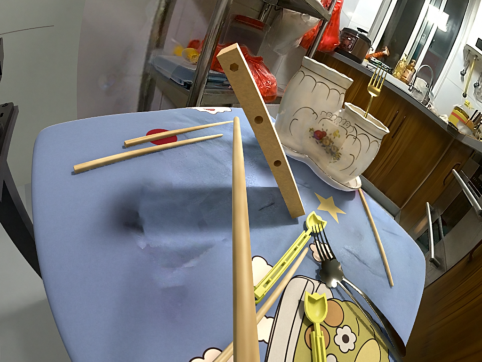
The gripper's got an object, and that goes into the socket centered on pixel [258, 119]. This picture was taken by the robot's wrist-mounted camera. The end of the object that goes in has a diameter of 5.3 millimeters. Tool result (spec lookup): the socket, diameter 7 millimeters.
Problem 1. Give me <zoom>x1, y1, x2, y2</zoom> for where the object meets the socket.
<zoom>180, 60, 280, 160</zoom>
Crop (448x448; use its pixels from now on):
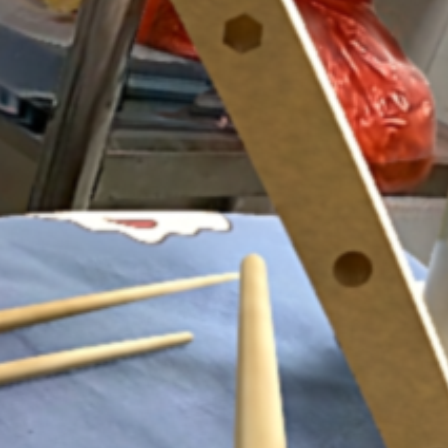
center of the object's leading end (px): (252, 262)
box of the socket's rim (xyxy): [332, 251, 372, 287]
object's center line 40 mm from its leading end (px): (257, 392)
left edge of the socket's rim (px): (332, 271)
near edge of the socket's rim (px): (350, 251)
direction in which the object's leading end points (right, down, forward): [-0.03, -0.64, 0.77]
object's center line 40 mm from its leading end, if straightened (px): (253, 389)
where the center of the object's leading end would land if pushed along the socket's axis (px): (252, 226)
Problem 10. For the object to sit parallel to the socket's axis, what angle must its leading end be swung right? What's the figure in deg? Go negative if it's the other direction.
1
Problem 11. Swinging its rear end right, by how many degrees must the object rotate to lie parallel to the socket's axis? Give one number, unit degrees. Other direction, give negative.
-1
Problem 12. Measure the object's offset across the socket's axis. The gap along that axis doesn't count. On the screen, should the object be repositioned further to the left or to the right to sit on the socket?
It should be repositioned further to the right.
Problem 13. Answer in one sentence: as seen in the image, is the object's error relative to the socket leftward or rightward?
Its error is leftward.
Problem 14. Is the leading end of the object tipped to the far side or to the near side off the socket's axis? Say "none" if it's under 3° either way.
none
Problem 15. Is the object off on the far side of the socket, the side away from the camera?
No
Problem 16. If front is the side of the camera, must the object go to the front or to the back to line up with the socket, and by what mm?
To the back, 10 mm.
